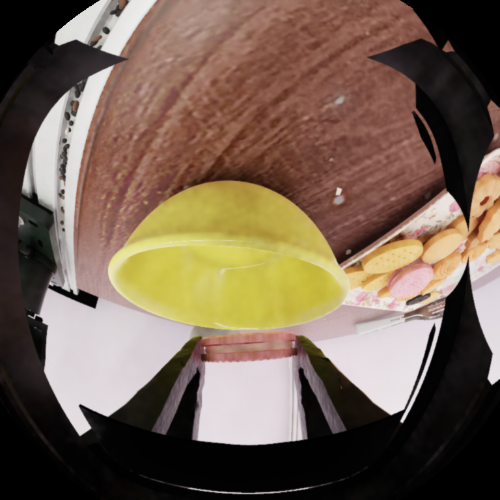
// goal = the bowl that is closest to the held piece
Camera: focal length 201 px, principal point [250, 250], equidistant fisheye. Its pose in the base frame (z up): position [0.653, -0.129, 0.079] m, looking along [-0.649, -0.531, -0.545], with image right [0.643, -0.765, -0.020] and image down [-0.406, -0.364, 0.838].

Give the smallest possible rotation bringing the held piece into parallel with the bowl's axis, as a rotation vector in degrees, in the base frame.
[-6, -1, 0]
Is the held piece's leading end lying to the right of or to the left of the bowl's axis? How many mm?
11.1 mm right
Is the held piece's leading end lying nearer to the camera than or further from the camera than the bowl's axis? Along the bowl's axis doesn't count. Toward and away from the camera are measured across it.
further
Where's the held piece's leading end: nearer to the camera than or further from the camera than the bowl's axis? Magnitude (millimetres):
5.9 mm further
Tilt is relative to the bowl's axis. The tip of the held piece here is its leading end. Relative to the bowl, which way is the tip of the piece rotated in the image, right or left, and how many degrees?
Left, 5 degrees
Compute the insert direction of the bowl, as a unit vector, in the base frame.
[0.00, 0.00, -1.00]
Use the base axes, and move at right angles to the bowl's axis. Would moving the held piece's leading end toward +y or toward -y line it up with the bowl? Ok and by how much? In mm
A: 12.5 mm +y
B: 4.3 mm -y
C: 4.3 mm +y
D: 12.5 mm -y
A
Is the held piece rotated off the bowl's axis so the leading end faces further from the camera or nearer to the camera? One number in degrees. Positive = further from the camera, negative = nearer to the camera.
-3
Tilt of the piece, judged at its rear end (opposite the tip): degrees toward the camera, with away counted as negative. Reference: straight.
-3°
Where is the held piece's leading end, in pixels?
[248, 338]
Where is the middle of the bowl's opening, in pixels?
[226, 309]
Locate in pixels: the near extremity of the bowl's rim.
[218, 246]
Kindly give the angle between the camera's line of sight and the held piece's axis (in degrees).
85
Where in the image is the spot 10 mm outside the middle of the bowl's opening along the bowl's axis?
[225, 329]
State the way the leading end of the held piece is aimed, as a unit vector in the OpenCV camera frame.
[-0.07, -0.86, 0.50]
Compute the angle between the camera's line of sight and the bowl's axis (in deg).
74
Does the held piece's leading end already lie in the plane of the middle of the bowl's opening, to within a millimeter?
no
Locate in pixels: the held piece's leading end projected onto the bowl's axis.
[225, 335]
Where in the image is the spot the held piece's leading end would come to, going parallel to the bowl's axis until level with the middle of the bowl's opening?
[248, 313]
